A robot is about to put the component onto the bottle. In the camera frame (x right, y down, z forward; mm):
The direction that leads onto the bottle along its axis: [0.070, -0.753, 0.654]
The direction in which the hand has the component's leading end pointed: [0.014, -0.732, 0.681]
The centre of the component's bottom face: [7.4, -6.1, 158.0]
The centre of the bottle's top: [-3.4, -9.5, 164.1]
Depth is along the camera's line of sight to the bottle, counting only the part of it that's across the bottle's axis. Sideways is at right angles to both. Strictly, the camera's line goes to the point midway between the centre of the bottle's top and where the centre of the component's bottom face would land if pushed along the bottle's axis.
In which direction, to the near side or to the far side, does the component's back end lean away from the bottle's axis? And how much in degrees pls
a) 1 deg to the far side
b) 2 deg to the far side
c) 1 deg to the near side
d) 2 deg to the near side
d

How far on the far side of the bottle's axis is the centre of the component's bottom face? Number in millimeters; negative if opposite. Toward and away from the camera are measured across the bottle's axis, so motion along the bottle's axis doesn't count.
-3

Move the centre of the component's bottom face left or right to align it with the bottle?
Left

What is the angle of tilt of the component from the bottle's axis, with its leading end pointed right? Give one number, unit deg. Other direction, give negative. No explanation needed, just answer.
-3
